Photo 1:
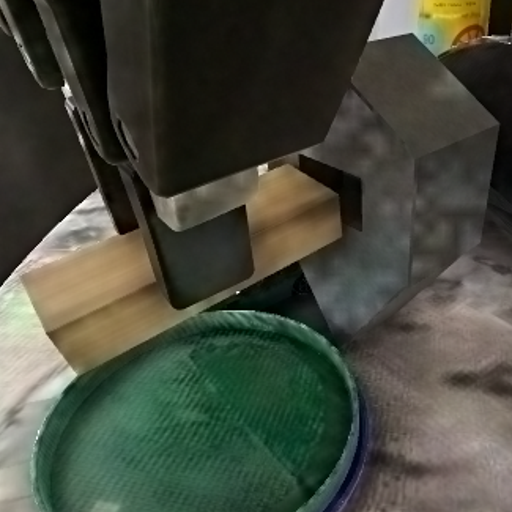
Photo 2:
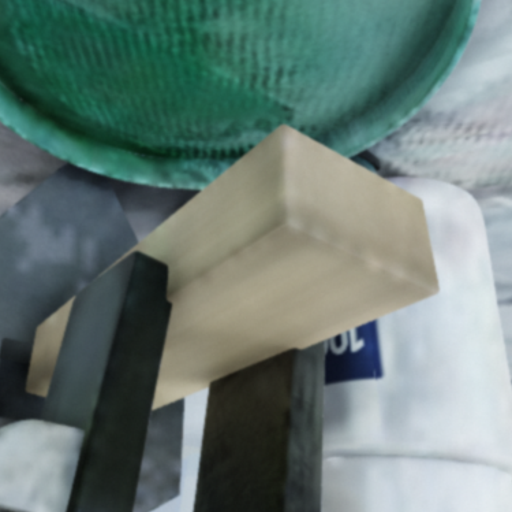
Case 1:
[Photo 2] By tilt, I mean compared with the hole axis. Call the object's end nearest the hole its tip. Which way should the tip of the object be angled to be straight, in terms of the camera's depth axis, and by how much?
Away from the camera, 6°
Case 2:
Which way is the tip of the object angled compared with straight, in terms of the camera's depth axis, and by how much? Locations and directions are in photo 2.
Toward the camera, 6°
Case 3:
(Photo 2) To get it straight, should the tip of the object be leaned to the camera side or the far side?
Lean it 6° to the far side.
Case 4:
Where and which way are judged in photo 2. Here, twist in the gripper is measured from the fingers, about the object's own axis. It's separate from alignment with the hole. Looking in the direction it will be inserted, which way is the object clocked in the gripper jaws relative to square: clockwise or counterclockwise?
Counterclockwise
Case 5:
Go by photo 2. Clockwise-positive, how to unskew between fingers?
+5°
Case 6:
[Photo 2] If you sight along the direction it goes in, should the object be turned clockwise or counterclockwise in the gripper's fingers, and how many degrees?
Clockwise, 5 degrees
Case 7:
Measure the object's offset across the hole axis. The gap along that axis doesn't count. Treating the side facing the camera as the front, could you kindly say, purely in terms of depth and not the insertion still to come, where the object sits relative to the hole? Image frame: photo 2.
Behind it
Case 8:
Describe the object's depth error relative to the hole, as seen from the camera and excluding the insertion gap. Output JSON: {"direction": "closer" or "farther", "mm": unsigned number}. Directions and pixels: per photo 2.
{"direction": "farther", "mm": 6}
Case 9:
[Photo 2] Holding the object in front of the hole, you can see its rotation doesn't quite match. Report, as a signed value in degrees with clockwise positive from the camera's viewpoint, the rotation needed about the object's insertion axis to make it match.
-3 degrees
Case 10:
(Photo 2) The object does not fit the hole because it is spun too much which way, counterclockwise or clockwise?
clockwise
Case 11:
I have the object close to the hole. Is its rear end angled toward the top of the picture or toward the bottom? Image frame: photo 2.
Top
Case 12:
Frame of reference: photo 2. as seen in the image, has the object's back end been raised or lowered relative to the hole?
it's been raised.
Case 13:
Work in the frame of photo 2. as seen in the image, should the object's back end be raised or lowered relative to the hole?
it should be lowered.
